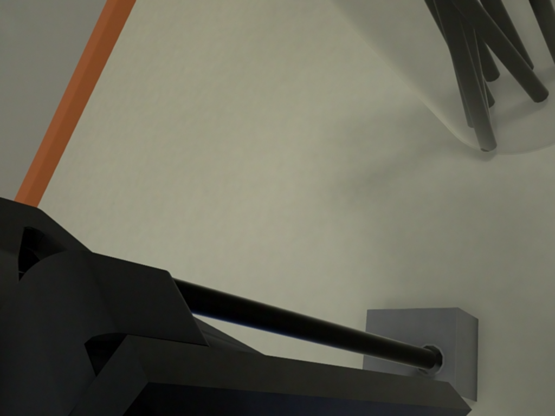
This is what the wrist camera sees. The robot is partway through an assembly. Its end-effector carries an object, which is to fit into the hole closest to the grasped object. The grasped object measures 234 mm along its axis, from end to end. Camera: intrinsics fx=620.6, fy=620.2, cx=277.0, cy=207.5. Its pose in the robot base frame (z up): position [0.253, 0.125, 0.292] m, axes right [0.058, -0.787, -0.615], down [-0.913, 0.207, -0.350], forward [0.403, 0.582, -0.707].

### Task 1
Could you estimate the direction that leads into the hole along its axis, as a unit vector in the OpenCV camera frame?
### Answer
[0.61, 0.35, 0.71]
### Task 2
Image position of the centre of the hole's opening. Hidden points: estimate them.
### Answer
(429, 359)
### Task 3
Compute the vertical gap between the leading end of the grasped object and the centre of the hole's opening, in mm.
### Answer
10.8
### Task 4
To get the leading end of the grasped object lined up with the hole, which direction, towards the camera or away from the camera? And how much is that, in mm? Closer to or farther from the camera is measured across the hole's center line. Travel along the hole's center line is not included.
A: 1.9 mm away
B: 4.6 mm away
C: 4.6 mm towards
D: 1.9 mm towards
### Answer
B
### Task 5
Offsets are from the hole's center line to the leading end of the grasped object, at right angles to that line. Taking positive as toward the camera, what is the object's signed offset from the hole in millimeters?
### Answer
+4.6 mm
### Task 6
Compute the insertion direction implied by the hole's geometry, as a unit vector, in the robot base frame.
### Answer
[0.00, 0.00, -1.00]
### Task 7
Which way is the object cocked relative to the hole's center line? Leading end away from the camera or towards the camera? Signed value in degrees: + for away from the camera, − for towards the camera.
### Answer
-4.3
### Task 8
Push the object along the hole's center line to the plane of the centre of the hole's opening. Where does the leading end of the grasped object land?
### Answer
(437, 363)
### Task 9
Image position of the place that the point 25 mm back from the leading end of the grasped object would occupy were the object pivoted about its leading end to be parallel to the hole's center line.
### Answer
(400, 348)
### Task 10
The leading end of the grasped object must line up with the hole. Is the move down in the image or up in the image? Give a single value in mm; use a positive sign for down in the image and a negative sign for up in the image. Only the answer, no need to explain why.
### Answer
-0.2
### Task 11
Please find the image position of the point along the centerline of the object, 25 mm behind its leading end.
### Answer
(395, 351)
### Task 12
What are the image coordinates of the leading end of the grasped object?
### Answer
(427, 359)
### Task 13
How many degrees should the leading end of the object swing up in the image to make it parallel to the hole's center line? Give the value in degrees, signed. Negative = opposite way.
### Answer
-3.9
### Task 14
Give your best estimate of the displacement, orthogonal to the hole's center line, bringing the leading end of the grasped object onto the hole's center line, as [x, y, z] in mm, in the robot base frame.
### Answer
[2.0, 4.2, 0.0]
